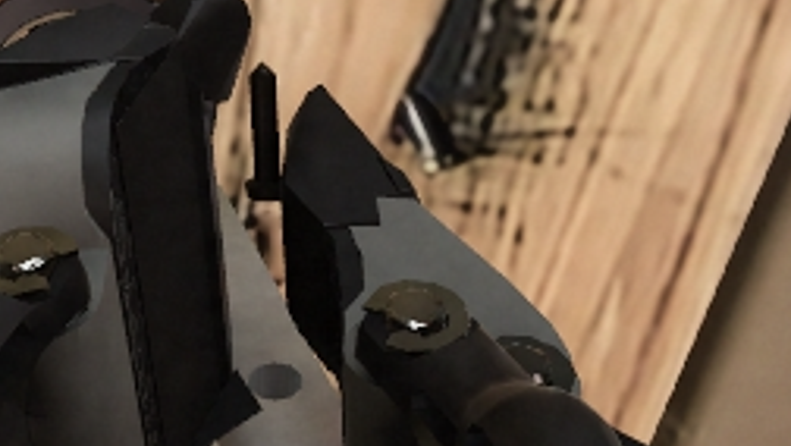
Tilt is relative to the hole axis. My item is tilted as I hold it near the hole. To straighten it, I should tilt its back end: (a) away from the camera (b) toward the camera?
b
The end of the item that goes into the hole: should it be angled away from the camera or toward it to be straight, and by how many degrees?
Away from the camera, 10°
